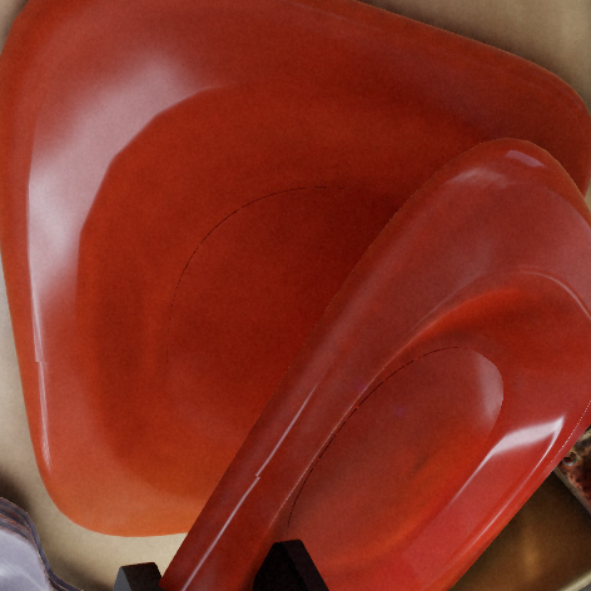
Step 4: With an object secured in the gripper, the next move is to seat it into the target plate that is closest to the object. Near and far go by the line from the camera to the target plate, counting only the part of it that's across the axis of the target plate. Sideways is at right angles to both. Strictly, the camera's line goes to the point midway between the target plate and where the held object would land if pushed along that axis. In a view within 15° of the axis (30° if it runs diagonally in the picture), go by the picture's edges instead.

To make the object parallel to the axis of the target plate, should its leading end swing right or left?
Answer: Right

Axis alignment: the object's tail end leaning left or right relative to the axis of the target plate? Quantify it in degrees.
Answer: 11.3° right

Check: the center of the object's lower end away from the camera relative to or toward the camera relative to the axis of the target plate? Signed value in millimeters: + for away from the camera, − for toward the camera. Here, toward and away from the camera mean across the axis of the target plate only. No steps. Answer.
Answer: 21

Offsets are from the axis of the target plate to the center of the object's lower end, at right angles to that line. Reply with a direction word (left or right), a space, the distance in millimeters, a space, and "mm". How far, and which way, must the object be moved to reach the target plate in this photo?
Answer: left 1 mm
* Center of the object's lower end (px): [401, 466]
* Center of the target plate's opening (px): [323, 355]
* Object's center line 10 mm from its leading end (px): [424, 487]
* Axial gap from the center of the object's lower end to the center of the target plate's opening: 35 mm
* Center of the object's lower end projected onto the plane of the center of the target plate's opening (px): [352, 393]
